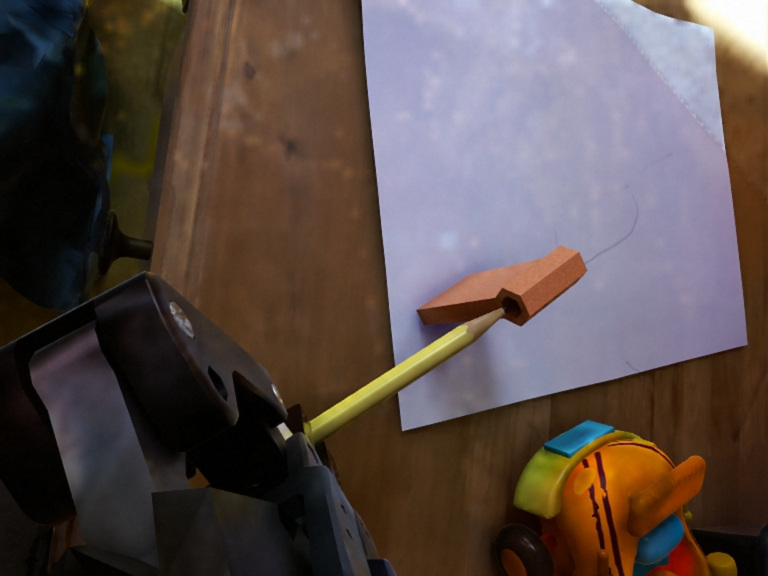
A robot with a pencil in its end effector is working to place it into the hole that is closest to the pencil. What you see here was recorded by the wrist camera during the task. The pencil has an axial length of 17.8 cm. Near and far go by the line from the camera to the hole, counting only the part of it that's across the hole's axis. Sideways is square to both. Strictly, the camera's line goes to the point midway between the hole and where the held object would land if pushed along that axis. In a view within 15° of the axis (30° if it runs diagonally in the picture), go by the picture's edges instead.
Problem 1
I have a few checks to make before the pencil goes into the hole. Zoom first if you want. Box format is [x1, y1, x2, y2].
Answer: [420, 260, 520, 360]
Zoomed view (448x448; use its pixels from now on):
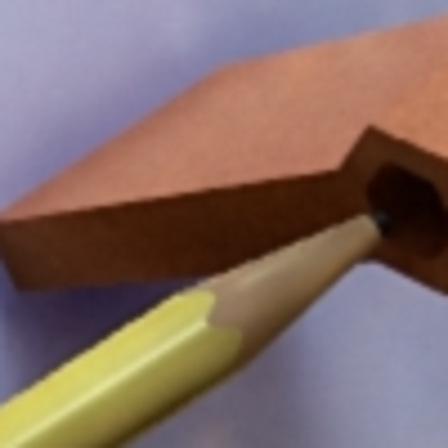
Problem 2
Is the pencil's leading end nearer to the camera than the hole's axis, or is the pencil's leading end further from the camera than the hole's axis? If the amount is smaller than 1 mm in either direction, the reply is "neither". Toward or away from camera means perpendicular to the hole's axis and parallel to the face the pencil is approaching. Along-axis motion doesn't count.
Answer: neither
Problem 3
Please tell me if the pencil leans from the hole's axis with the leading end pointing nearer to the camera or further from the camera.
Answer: nearer
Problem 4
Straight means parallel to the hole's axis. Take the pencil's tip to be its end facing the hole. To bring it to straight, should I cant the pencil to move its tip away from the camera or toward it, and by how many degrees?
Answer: Tip away from the camera, 17.6°
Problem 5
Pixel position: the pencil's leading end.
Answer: (388, 217)
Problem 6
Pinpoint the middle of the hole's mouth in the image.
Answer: (409, 211)
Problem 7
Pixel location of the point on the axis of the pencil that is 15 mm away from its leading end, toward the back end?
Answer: (226, 322)
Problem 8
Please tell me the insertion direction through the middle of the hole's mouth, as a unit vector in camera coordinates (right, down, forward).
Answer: [0.75, -0.46, 0.48]
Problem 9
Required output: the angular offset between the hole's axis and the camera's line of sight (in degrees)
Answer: 51.5
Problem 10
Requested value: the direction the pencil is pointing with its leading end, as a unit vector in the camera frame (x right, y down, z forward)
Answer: [0.84, -0.51, 0.19]
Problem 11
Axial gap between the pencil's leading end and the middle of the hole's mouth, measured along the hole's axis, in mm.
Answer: 1.8 mm
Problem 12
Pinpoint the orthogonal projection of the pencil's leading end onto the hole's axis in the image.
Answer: (394, 223)
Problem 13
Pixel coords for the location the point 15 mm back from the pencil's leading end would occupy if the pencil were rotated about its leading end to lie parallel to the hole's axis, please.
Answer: (256, 316)
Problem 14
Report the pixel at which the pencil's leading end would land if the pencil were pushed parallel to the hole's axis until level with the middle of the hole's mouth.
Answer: (404, 205)
